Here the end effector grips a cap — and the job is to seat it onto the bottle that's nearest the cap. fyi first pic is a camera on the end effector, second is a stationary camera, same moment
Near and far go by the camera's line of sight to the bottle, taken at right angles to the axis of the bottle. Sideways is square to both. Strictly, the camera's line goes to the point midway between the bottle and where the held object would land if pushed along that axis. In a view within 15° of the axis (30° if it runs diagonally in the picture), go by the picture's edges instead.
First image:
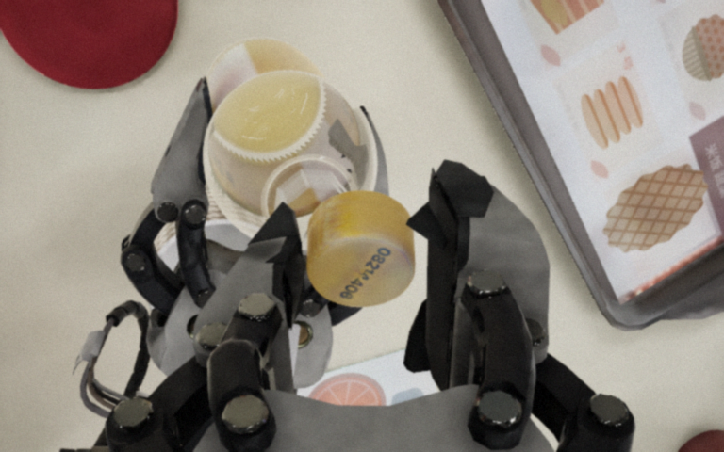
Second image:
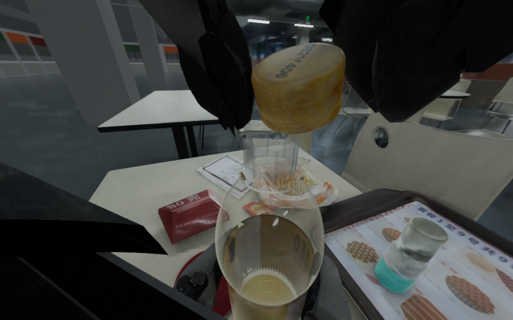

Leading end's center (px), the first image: (360, 228)
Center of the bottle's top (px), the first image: (318, 221)
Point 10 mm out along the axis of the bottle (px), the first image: (324, 234)
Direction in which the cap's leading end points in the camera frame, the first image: [-0.01, -0.69, 0.72]
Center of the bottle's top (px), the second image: (271, 139)
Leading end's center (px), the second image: (298, 108)
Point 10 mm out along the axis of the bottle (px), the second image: (272, 115)
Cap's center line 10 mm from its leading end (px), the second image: (296, 83)
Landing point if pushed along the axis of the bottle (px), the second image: (294, 139)
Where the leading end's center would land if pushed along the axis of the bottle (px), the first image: (350, 212)
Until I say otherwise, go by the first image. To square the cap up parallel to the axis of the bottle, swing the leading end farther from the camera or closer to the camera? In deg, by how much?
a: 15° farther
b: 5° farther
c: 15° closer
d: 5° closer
a
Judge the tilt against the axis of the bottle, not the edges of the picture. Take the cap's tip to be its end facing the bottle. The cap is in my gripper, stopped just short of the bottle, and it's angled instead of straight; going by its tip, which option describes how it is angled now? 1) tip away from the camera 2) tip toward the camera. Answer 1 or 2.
2
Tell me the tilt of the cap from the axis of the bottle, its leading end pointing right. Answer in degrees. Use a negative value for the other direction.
19
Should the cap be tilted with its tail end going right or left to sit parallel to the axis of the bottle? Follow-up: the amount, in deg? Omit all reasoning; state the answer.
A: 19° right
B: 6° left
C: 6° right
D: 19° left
A
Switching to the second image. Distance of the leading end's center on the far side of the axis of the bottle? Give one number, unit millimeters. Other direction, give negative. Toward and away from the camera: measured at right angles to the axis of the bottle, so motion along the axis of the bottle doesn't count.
2.0
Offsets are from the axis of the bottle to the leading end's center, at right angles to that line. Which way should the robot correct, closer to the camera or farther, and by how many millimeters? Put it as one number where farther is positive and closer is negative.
-2.0 mm
